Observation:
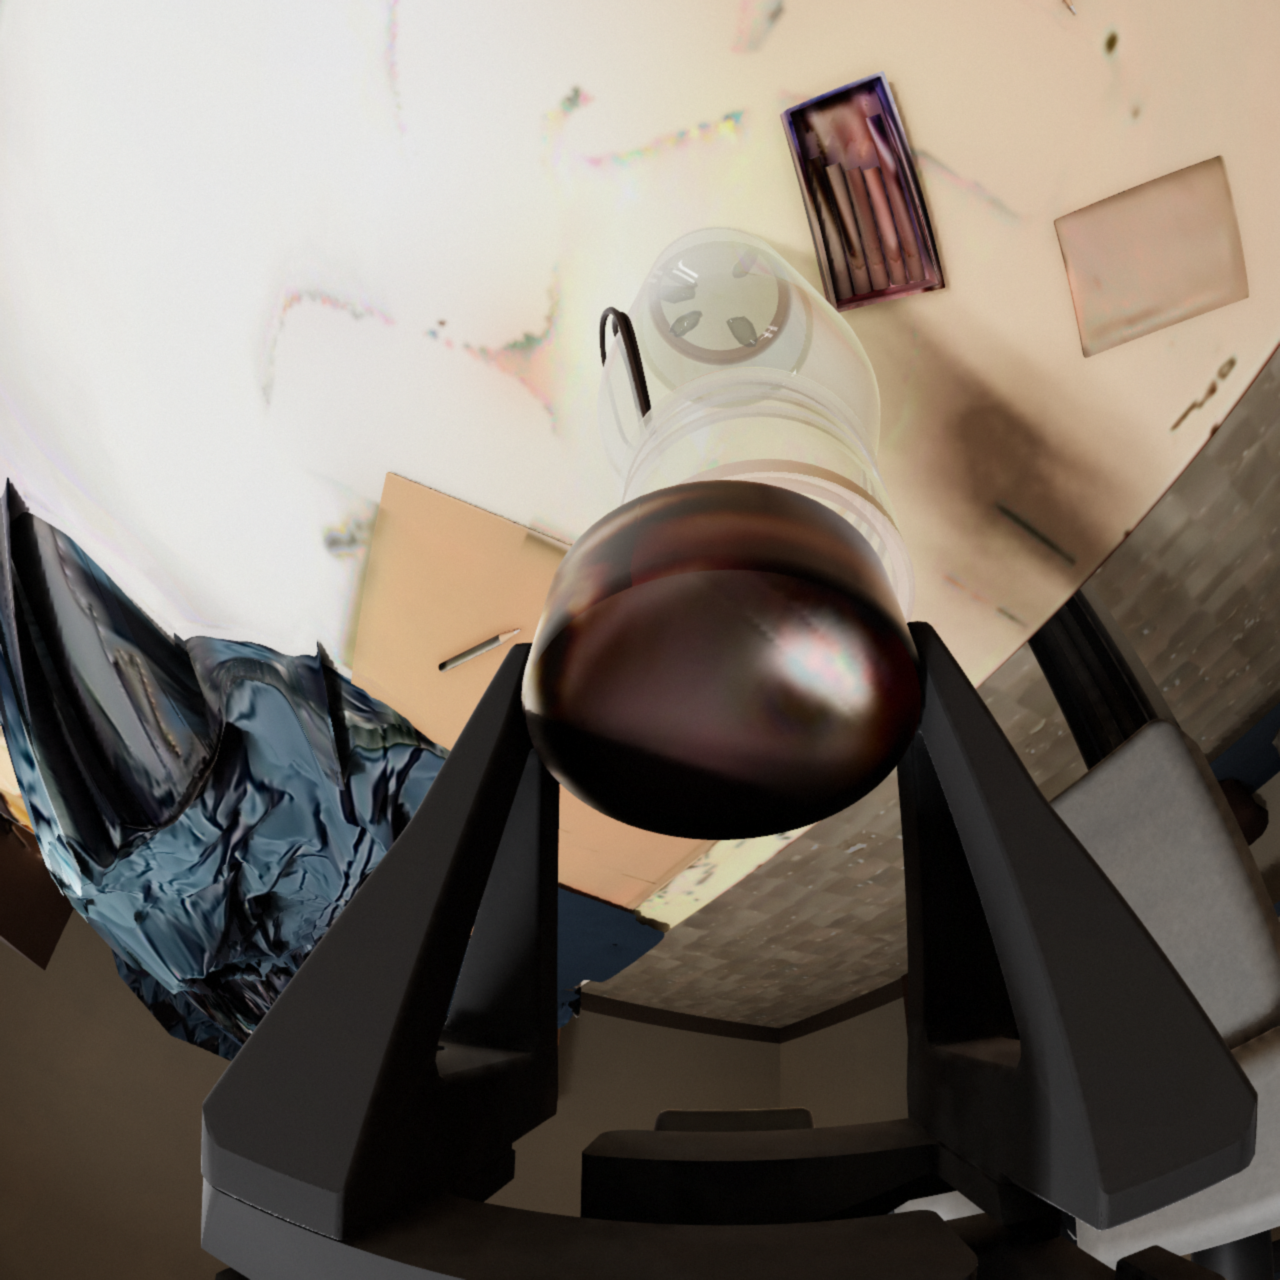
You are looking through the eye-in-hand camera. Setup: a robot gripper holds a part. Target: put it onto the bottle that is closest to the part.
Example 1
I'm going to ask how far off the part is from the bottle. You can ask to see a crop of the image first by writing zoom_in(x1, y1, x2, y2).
zoom_in(480, 250, 1070, 840)
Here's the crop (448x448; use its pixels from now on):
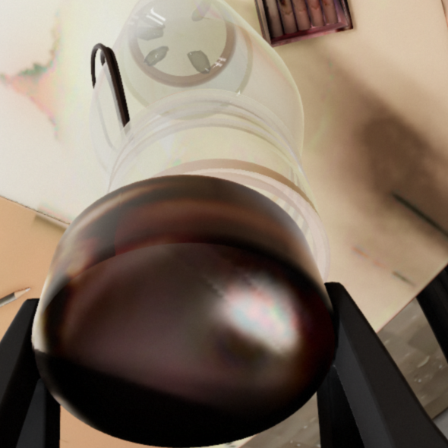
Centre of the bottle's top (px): [217, 276]
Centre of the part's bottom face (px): [182, 293]
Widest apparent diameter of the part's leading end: 263 px
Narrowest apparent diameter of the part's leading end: 206 px
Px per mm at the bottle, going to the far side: 4.0
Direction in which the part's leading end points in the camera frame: [0.07, -0.65, 0.75]
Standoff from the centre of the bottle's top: 0 mm
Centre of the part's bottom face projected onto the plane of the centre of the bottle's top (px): [182, 292]
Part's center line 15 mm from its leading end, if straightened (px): [183, 347]

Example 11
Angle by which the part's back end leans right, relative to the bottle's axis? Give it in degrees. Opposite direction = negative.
1

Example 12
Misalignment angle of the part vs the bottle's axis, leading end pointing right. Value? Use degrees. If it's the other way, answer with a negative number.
-1

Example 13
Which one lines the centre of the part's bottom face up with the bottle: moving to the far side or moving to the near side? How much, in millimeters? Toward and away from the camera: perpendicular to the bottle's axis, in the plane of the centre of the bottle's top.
Near side, 3 mm

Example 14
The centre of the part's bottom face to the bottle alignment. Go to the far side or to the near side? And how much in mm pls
Near side, 3 mm

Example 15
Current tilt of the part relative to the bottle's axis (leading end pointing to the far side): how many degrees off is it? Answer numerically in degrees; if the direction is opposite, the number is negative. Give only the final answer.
0

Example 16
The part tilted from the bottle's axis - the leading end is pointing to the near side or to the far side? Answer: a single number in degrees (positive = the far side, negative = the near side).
0
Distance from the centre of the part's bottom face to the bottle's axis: 8 mm
